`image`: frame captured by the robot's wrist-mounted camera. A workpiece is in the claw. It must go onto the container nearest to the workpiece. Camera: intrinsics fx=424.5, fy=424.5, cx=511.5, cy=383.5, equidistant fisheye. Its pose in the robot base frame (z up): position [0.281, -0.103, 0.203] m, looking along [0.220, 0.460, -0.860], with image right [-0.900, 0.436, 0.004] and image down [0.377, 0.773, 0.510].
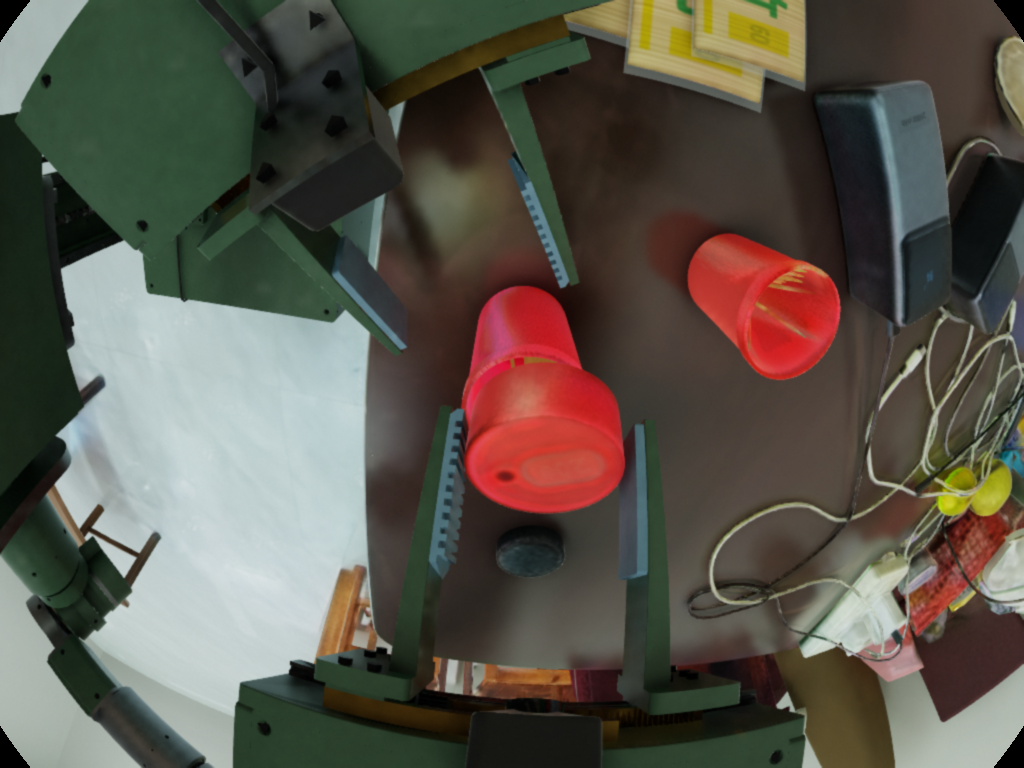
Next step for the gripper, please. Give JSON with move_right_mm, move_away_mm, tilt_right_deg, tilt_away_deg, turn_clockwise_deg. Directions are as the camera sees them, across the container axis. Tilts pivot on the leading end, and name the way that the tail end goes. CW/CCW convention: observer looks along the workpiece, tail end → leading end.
{"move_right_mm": -5.9, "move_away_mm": -0.3, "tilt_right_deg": 6, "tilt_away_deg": -10, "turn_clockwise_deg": 0}
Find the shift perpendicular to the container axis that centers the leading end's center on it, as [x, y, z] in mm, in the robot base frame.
[5.4, -2.3, 0.0]
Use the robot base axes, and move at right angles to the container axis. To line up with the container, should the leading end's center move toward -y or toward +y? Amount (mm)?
2.3 mm -y
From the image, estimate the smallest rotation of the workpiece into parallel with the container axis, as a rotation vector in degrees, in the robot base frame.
[7, -9, 0]
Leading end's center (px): [545, 420]
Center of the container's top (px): [528, 412]
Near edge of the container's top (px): [521, 352]
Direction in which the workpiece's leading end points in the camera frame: [0.08, -0.66, 0.75]
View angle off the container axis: 35°
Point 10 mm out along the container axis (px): [529, 429]
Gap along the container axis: 5.4 mm
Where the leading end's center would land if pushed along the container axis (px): [544, 411]
